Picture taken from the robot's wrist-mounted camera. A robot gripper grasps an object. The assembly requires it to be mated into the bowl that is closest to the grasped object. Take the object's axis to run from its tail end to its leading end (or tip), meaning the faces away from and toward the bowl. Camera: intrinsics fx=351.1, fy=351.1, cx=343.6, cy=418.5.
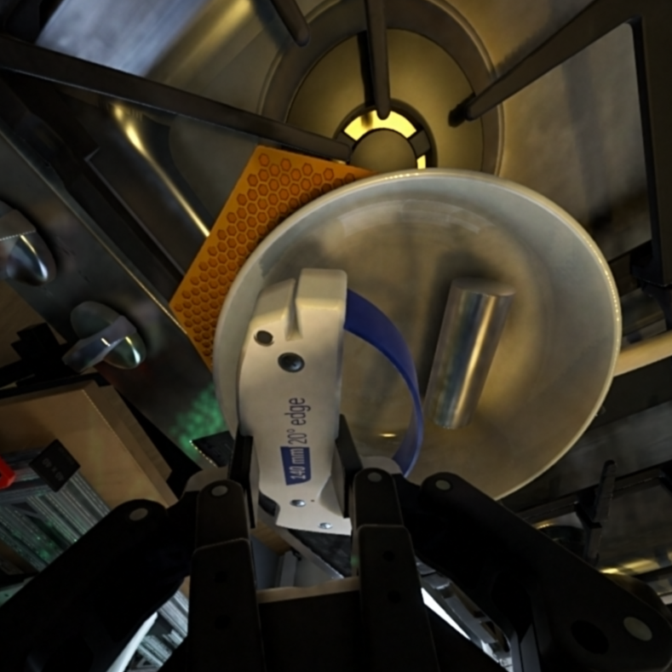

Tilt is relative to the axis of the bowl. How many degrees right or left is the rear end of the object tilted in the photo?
2.3° left.
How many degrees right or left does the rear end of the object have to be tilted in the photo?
2.3° right.
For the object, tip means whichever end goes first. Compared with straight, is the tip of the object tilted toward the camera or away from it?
The tip is tilted 14.2° toward the camera.
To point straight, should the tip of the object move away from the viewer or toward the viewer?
away
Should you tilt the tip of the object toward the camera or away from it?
away
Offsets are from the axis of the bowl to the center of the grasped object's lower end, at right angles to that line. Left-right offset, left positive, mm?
33.8 mm
